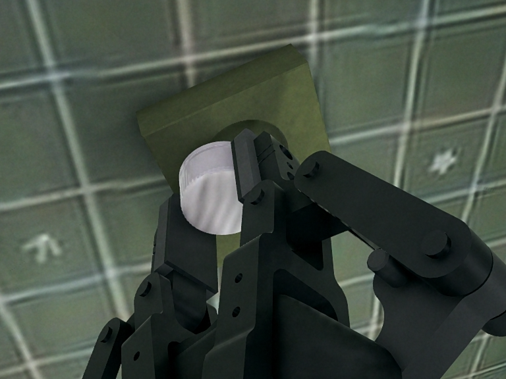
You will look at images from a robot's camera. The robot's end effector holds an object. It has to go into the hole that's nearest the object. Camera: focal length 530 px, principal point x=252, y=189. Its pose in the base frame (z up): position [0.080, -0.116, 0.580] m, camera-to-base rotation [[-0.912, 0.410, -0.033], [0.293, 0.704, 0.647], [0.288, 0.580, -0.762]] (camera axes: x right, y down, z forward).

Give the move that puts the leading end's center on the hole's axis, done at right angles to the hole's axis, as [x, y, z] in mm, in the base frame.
[-11.1, 4.2, 0.0]

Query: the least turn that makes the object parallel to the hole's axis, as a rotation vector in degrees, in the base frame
[-1, -9, 0]

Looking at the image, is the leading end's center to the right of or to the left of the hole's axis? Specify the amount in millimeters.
10.9 mm left

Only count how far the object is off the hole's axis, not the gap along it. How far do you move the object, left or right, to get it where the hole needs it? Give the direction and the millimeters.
10.9 mm right

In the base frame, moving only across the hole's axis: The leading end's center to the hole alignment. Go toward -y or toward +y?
+y

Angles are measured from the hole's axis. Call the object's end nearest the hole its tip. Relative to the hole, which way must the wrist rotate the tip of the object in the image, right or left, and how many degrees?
Left, 9 degrees

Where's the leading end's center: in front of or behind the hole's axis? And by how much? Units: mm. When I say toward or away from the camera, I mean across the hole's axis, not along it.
4.5 mm in front

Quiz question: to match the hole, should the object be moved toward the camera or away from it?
Away from it
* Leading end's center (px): x=221, y=176
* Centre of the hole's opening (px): x=245, y=159
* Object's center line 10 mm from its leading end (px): x=224, y=193
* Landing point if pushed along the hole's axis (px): x=216, y=163
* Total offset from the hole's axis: 11.8 mm
